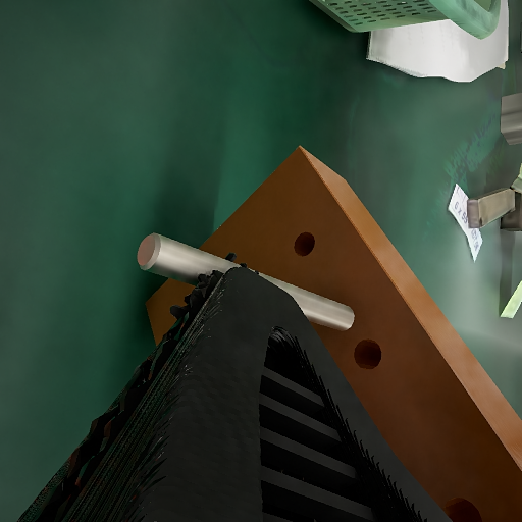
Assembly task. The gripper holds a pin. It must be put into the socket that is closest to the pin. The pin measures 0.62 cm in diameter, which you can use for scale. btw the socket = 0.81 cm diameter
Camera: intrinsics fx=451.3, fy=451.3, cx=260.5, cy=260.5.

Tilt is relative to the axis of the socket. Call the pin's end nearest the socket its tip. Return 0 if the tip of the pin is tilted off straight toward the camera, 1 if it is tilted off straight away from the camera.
0
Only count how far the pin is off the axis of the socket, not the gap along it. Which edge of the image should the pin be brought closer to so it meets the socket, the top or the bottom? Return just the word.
bottom
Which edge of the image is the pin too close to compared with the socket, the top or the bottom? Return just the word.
top
